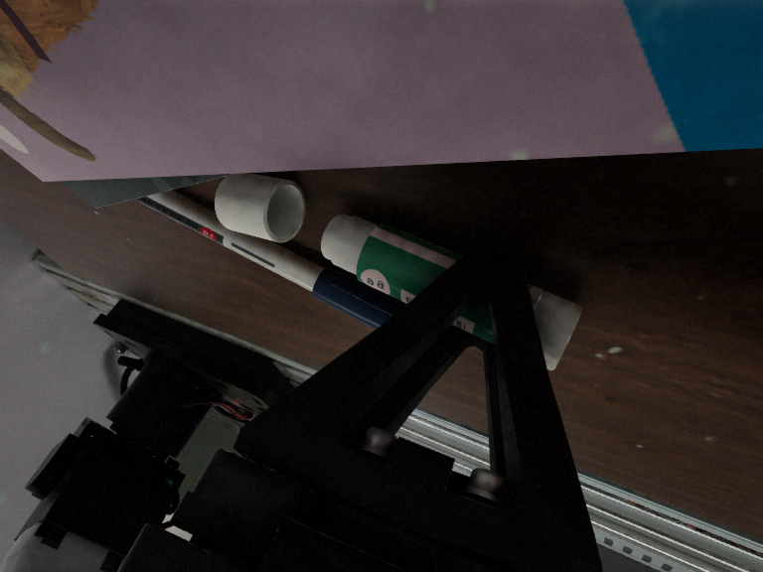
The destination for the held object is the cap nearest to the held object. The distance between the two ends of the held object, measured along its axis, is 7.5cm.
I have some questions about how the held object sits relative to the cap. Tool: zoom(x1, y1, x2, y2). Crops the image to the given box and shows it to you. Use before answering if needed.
zoom(210, 100, 440, 330)
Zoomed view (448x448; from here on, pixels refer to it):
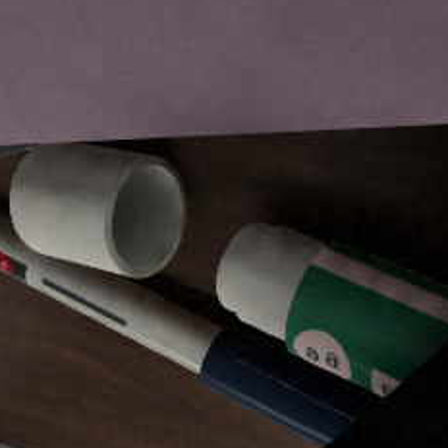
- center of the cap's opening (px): [148, 218]
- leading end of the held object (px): [240, 263]
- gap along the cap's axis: 13 mm
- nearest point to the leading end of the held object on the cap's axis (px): [214, 232]
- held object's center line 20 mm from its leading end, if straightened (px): [346, 288]
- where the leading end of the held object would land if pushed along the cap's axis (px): [176, 248]
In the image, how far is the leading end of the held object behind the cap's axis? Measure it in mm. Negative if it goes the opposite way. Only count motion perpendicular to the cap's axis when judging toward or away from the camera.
9
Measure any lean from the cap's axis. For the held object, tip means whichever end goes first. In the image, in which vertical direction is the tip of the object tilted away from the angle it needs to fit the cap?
Up
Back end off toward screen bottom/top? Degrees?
Toward screen bottom, 10°
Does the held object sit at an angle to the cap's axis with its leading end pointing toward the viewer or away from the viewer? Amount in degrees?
9 degrees toward
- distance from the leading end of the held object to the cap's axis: 9 mm
